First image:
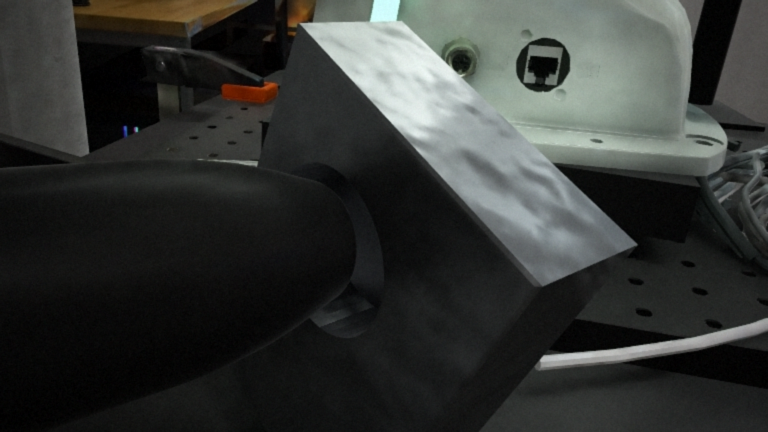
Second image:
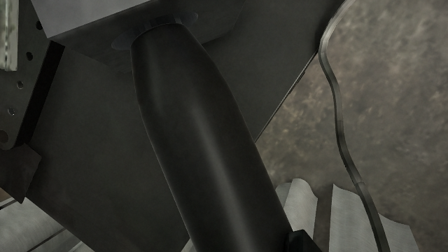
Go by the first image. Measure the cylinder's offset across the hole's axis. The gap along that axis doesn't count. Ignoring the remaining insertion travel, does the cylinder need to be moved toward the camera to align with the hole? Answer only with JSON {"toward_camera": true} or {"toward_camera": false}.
{"toward_camera": false}
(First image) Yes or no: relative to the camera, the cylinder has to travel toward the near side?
No
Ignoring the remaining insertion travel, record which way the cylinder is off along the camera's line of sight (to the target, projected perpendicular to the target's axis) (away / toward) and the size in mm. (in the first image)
Toward, 4.2 mm
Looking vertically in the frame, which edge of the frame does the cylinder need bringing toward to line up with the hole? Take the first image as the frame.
The bottom edge
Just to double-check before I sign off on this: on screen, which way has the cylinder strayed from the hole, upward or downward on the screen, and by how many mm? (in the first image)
Upward, 2.5 mm
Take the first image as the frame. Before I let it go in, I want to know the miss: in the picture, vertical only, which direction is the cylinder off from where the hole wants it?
Up
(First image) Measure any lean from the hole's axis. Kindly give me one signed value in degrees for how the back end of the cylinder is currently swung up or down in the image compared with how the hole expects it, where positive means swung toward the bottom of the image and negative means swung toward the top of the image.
-3°
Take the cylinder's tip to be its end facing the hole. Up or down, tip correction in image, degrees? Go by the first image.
Up 3°
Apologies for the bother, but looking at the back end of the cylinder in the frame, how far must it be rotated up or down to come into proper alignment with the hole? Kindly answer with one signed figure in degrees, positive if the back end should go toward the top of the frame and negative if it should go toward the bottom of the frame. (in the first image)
-3°
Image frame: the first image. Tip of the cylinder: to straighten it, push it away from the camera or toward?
Toward
